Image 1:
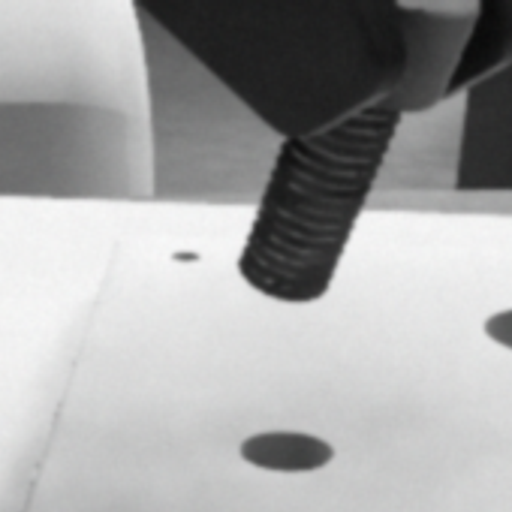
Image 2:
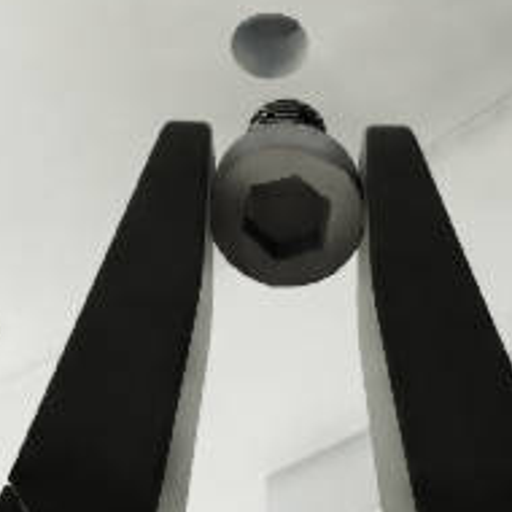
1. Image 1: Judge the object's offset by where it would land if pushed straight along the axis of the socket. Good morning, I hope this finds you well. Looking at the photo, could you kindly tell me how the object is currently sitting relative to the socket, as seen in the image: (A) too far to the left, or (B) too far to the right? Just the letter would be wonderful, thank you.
A
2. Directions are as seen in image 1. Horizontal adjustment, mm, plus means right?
1.5 mm
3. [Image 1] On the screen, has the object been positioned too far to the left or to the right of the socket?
It has been positioned too far to the left.
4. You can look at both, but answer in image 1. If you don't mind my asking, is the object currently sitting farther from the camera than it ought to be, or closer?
closer
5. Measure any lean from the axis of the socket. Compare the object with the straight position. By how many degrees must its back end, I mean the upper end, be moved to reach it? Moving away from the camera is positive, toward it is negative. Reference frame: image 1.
+13.7°
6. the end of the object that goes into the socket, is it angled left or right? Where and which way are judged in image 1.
left
